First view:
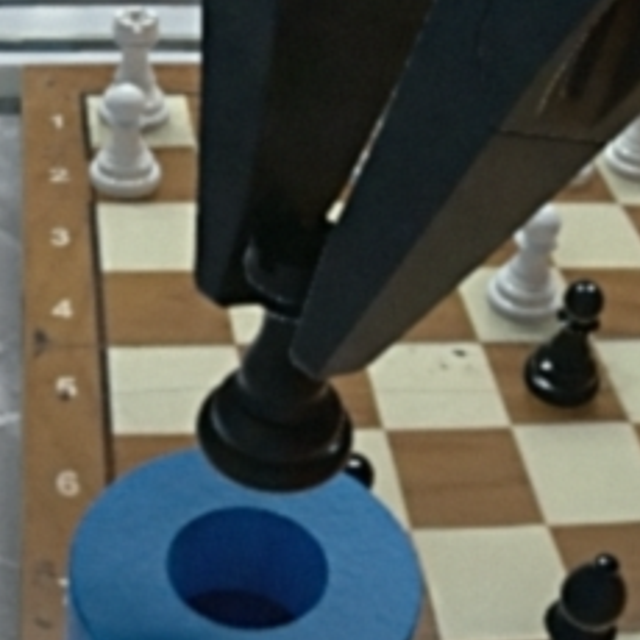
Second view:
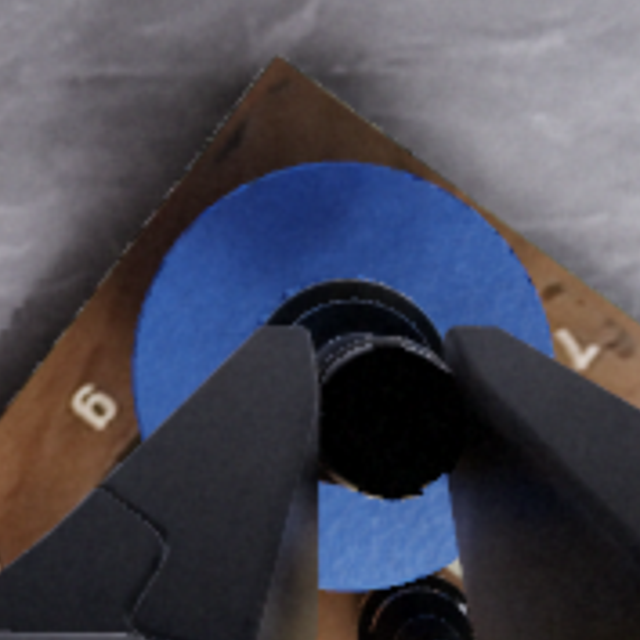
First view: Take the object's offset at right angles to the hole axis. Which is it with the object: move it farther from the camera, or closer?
Move it farther from the camera, 3.0 mm.
